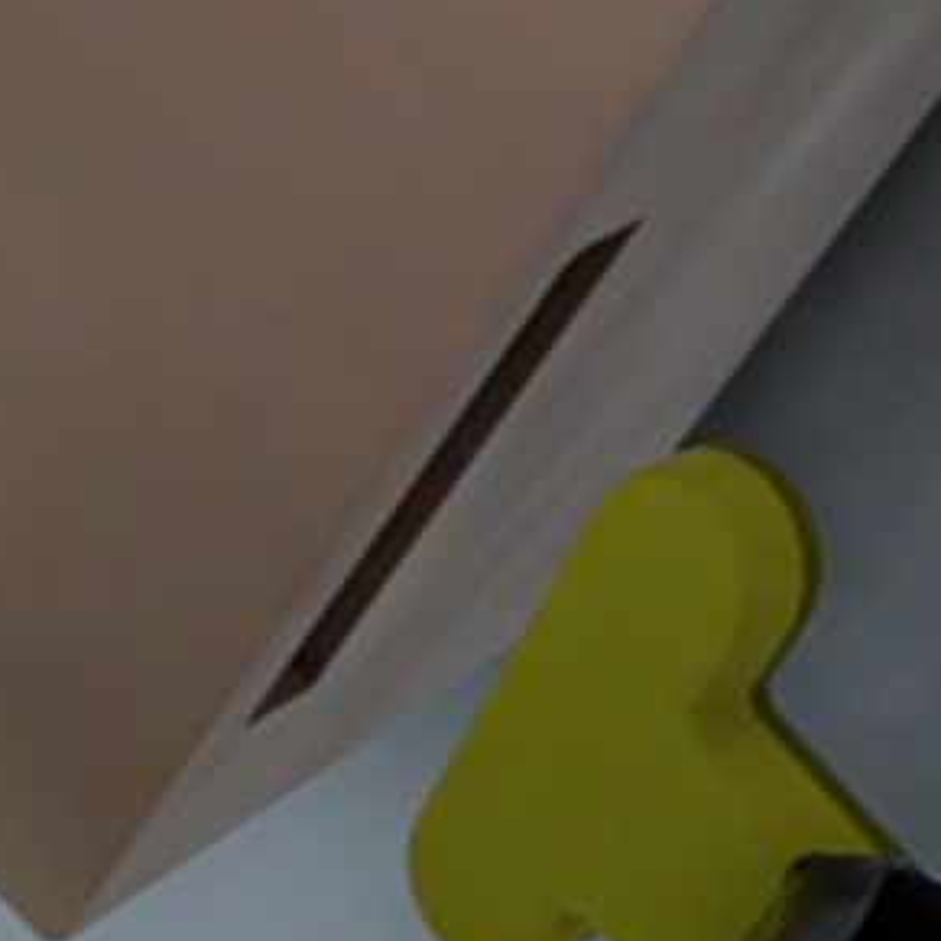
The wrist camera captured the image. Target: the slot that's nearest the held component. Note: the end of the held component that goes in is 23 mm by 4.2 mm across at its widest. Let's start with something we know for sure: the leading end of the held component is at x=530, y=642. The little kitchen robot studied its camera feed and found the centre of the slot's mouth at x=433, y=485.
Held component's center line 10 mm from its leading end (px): x=718, y=853
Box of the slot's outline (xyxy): [237, 215, 646, 734]
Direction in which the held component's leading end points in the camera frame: [-0.60, -0.71, 0.36]
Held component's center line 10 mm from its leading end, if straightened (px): x=744, y=841
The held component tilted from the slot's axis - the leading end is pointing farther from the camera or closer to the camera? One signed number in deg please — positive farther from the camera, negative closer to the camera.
10
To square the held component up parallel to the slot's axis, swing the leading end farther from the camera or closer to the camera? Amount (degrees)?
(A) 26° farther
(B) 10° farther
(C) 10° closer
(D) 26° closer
C
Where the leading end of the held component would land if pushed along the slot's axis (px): x=395, y=516
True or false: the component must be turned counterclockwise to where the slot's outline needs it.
False
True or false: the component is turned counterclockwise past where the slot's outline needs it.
True
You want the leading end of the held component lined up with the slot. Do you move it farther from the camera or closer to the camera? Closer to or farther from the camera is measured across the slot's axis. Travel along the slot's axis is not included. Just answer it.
Farther
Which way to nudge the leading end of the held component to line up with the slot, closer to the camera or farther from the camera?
Farther
